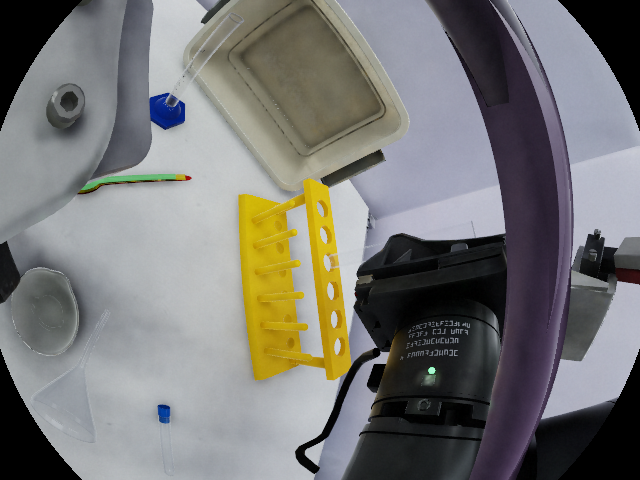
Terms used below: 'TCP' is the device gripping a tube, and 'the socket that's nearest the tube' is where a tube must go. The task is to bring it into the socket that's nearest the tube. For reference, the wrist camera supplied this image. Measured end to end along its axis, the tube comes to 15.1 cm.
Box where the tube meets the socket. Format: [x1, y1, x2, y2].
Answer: [280, 210, 380, 310]
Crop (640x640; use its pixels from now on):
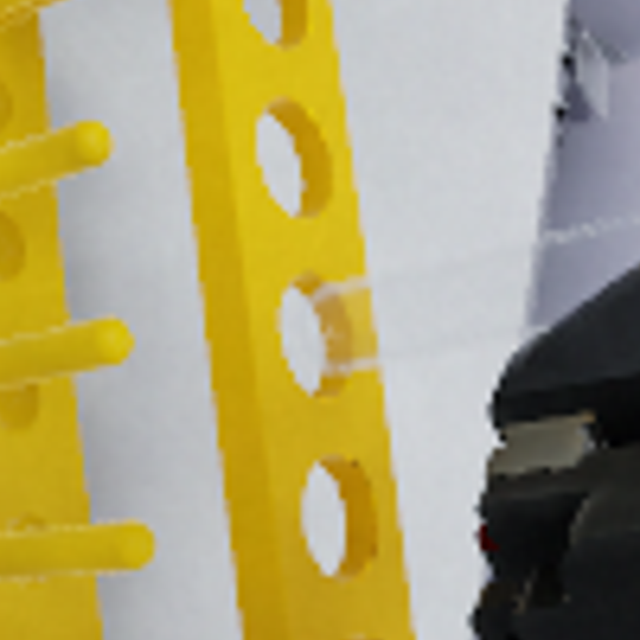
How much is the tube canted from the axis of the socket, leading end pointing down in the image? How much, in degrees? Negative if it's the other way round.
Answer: 0
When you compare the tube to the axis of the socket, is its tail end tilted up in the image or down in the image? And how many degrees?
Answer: 0 deg
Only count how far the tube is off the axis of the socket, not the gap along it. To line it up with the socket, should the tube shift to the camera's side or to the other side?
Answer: the other side
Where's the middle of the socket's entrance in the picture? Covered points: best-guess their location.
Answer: [319, 335]
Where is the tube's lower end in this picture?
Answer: [304, 335]
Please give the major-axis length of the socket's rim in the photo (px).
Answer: 127 px
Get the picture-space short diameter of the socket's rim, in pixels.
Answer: 72 px
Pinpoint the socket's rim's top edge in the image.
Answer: [307, 273]
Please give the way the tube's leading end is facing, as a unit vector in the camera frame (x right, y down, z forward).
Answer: [-0.78, 0.22, 0.59]
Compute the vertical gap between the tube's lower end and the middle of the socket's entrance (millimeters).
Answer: 2.9 mm
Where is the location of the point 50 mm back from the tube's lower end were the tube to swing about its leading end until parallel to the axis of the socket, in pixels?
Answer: [570, 279]
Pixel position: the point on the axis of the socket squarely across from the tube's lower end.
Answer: [333, 333]
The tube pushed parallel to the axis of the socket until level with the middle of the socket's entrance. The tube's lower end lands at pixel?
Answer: [290, 338]
